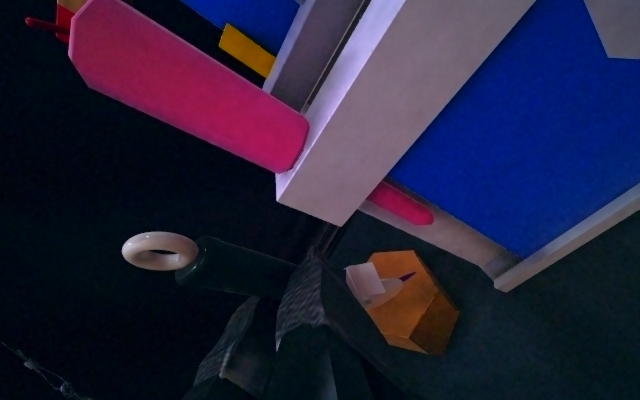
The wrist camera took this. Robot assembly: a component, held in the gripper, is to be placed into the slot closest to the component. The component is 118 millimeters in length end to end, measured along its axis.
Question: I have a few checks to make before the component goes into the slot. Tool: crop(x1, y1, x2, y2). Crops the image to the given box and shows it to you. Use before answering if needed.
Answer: crop(170, 50, 520, 400)
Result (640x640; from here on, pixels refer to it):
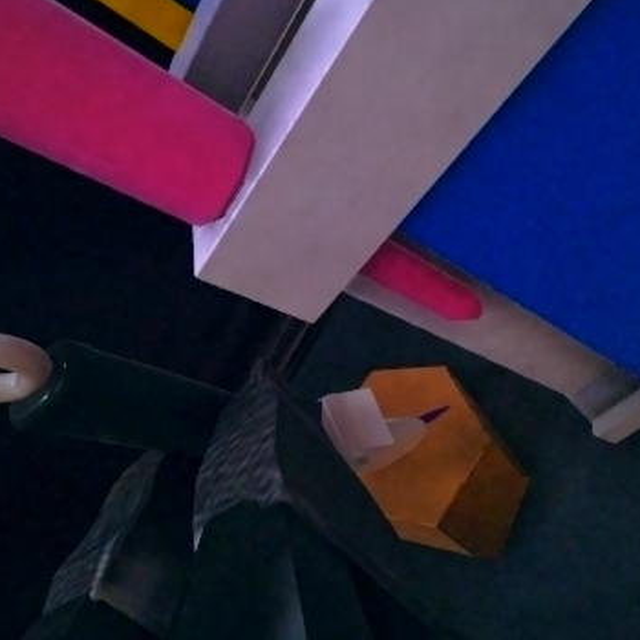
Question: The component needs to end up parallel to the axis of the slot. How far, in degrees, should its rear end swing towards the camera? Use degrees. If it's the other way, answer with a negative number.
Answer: -15.2
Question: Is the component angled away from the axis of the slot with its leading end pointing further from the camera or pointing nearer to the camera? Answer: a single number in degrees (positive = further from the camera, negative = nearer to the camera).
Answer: 15.2
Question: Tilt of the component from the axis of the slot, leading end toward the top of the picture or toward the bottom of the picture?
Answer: Up
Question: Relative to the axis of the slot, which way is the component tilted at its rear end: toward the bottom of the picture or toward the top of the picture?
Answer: Down
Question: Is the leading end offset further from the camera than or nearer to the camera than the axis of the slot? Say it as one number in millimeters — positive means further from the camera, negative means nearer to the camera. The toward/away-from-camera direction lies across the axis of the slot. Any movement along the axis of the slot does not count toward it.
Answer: -13
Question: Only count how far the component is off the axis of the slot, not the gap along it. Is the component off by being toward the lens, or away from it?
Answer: Toward the lens, 13 mm.
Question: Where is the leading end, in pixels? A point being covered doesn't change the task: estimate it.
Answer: (384, 464)
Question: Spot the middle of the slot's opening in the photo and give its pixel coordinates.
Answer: (397, 433)
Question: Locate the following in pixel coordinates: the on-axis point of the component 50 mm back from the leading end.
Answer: (295, 443)
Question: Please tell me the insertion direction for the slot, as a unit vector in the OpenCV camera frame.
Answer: [0.62, 0.63, 0.46]
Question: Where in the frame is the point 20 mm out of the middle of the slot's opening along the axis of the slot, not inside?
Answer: (368, 407)
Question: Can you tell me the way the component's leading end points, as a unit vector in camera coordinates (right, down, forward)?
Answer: [0.58, 0.43, 0.69]
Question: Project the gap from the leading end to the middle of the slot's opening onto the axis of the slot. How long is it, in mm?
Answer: 14 mm
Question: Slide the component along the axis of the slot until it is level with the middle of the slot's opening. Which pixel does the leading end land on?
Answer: (405, 481)
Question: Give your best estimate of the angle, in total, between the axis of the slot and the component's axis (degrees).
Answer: 17.5°
